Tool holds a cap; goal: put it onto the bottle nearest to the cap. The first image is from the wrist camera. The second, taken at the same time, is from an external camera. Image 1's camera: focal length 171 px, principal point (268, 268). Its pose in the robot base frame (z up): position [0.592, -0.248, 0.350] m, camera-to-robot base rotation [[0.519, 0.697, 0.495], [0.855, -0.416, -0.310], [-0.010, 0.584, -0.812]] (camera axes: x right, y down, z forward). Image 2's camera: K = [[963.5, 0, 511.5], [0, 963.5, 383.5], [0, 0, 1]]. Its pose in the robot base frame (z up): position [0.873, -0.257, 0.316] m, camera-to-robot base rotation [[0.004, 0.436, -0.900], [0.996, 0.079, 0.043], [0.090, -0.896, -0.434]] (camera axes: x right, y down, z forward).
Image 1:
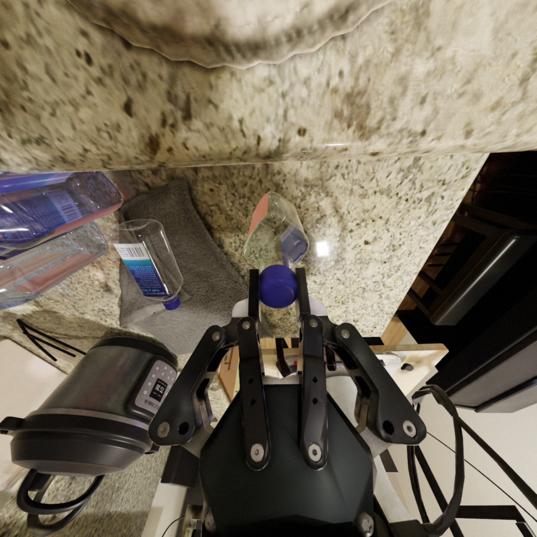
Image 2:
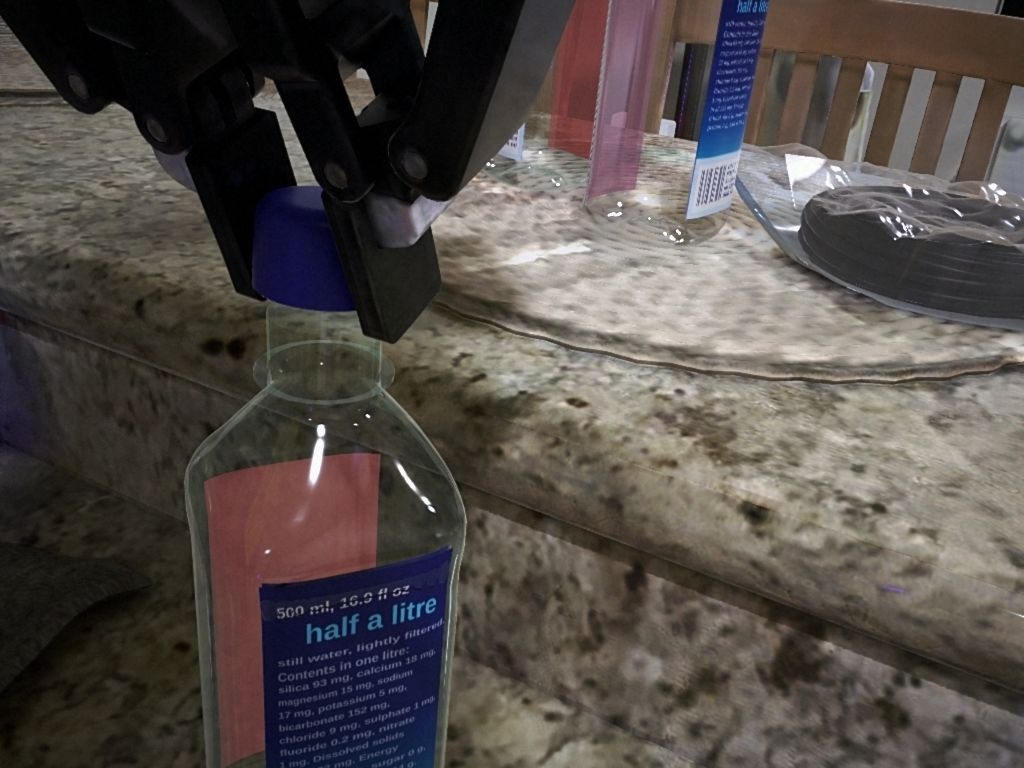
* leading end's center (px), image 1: (277, 280)
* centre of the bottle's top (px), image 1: (277, 276)
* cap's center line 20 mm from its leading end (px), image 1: (278, 296)
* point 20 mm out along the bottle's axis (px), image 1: (278, 292)
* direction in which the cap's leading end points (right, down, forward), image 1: [0.01, -0.53, 0.85]
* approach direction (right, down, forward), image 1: [0.01, -0.58, 0.81]
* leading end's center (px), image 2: (325, 288)
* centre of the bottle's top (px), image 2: (325, 311)
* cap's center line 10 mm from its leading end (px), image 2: (327, 244)
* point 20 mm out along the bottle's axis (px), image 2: (325, 224)
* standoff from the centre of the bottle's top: 0.54 cm
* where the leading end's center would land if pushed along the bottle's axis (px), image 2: (325, 311)
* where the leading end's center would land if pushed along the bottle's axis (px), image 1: (277, 276)

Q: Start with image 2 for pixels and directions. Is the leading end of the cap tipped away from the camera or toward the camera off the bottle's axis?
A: toward

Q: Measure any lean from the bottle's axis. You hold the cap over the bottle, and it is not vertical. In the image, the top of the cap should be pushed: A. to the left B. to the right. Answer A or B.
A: A

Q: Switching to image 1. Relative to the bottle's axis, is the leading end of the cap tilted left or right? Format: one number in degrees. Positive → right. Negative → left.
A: 0
